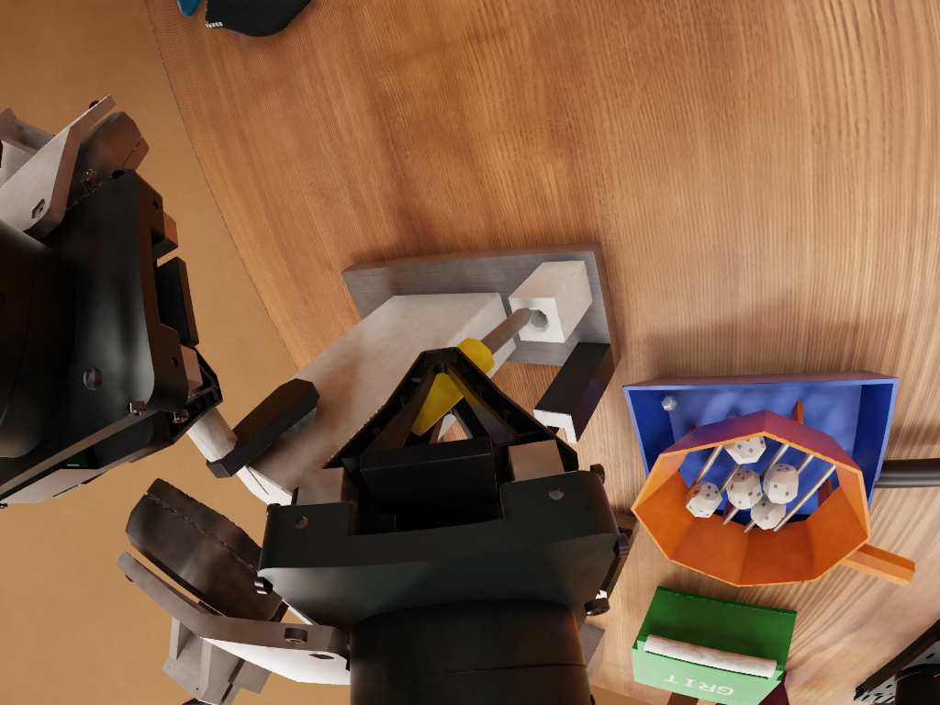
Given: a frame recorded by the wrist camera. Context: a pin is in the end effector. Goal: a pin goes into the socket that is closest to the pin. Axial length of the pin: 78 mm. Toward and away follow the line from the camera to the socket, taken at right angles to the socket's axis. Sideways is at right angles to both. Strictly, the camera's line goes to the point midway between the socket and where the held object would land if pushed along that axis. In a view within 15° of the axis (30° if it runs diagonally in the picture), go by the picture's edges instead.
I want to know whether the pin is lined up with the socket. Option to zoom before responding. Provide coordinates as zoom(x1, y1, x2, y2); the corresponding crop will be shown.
zoom(480, 260, 580, 360)
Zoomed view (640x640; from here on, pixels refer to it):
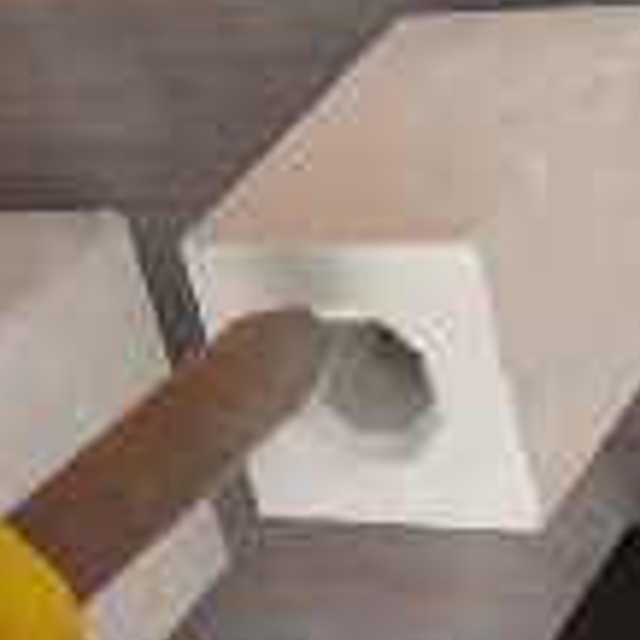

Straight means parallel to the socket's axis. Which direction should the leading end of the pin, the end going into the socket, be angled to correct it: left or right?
left

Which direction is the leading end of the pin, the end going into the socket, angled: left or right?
right

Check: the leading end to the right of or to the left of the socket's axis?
left

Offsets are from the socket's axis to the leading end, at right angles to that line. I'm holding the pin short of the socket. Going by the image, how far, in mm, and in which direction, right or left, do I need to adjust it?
5.5 mm, right

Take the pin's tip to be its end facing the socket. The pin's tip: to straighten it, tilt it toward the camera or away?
Away, by 6°.

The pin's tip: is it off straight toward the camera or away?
Toward, by 6°.

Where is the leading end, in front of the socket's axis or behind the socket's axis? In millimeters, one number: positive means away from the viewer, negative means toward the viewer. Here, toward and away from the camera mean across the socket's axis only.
-2.4

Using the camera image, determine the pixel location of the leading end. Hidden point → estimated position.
(307, 329)

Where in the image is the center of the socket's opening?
(359, 386)

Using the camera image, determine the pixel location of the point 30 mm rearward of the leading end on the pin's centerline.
(51, 555)

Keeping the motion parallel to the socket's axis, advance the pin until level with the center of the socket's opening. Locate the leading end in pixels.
(317, 317)

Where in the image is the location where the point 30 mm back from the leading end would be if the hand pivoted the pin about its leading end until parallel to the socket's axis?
(102, 563)

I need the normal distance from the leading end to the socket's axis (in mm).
6.0 mm
